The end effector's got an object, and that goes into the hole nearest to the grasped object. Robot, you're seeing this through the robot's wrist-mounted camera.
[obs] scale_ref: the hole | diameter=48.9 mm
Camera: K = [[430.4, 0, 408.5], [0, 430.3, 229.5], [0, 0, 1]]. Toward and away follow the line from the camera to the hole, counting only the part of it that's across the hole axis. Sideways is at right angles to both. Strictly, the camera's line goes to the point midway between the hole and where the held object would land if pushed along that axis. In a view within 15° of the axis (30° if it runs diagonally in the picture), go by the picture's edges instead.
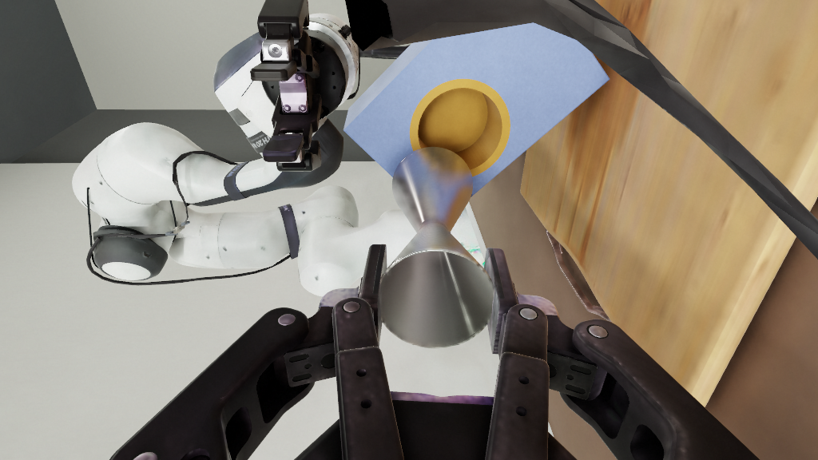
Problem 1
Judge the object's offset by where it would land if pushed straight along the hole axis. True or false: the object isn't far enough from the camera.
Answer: False

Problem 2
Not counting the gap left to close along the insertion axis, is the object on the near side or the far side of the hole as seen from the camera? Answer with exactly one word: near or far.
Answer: far

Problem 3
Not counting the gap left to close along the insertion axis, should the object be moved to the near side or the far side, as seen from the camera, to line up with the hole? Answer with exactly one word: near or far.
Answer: near

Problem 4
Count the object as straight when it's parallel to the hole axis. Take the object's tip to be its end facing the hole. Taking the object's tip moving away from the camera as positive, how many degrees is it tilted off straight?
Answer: 4°

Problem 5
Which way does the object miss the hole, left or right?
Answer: left

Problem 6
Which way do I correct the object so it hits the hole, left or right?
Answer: right

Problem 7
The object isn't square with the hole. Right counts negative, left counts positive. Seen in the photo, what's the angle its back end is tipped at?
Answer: 5°
